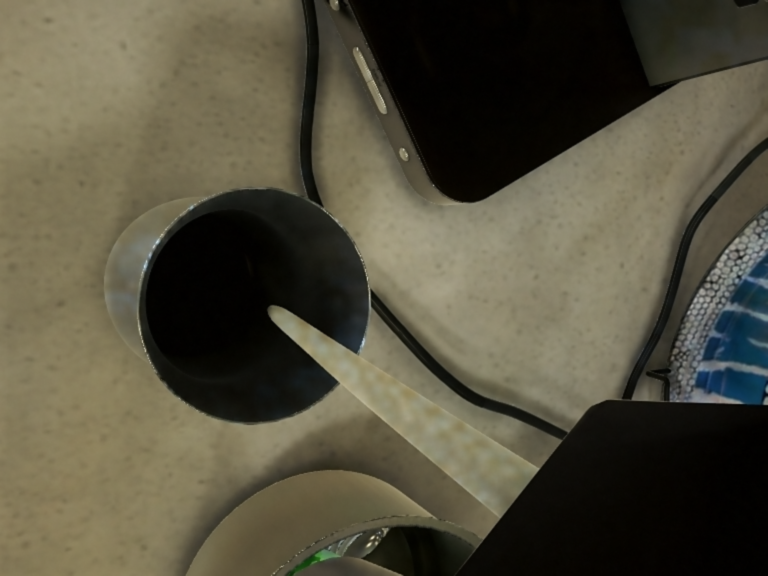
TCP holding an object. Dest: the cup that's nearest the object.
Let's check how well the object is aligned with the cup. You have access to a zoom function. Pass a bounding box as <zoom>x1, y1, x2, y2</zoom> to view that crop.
<zoom>40, 206, 410, 576</zoom>
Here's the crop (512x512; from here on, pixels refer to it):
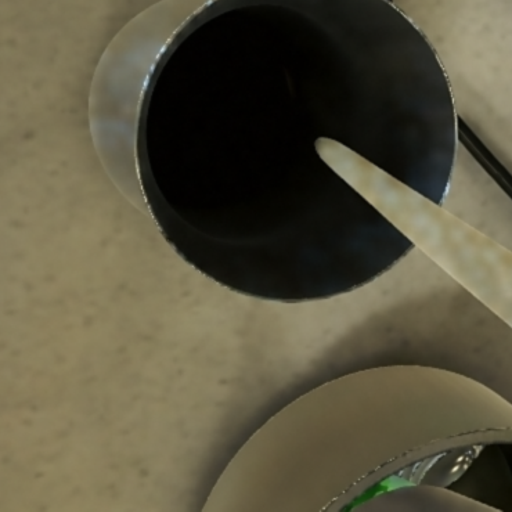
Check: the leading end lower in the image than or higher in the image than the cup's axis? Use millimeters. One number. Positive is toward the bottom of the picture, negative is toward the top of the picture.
0.0
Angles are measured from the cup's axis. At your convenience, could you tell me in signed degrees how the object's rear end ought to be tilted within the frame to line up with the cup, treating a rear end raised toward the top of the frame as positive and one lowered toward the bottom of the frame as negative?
+3.5°
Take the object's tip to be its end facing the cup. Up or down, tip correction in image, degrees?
Down 3.5°
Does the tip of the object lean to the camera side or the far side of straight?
It leans to the far side, by 6.3°.
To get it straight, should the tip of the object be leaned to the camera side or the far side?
Lean it 6.3° to the camera side.
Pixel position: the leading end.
x=319, y=143
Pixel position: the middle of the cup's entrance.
x=306, y=139
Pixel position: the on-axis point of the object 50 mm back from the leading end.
x=360, y=172
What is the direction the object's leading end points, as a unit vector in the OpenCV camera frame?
[-0.30, -0.08, 0.95]
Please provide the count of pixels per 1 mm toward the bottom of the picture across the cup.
4.1
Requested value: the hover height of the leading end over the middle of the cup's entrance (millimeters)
12.2 mm
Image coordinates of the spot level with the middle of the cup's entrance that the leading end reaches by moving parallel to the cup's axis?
x=306, y=138
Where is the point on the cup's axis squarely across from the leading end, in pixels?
x=320, y=143
